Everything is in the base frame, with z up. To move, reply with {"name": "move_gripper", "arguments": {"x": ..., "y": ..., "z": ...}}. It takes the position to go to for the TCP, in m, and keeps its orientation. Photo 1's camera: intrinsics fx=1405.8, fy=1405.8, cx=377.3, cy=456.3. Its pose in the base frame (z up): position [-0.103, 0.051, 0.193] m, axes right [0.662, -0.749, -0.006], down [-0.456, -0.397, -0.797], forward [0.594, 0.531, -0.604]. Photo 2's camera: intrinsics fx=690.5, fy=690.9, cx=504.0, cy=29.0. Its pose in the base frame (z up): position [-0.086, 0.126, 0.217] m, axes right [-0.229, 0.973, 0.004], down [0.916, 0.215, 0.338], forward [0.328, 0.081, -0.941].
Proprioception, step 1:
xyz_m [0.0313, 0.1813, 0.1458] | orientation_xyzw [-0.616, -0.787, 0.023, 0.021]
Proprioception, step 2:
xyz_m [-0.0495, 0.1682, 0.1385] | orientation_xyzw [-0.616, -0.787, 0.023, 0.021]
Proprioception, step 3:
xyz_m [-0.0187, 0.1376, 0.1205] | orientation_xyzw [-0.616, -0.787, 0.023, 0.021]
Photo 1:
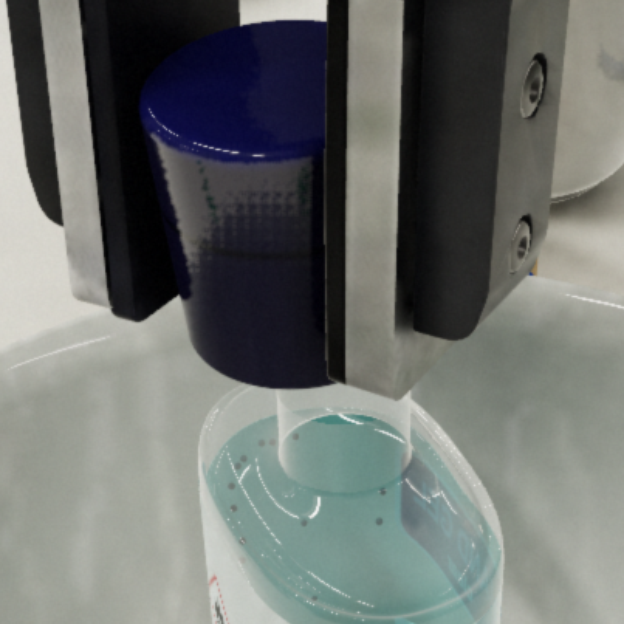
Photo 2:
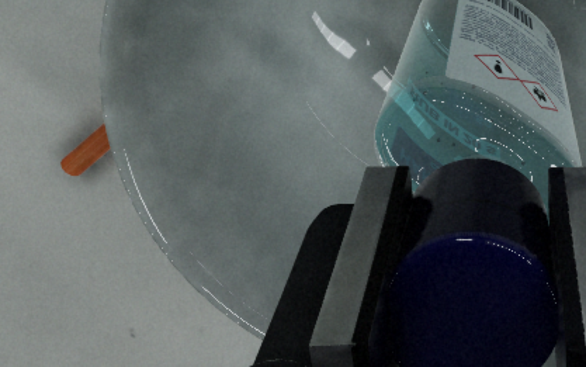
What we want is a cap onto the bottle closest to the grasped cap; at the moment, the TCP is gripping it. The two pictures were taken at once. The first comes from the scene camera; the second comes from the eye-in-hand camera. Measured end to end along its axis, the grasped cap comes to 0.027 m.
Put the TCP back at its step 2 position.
{"name": "move_gripper", "arguments": {"x": -0.0495, "y": 0.1682, "z": 0.1385}}

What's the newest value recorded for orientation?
[-0.616, -0.787, 0.023, 0.021]
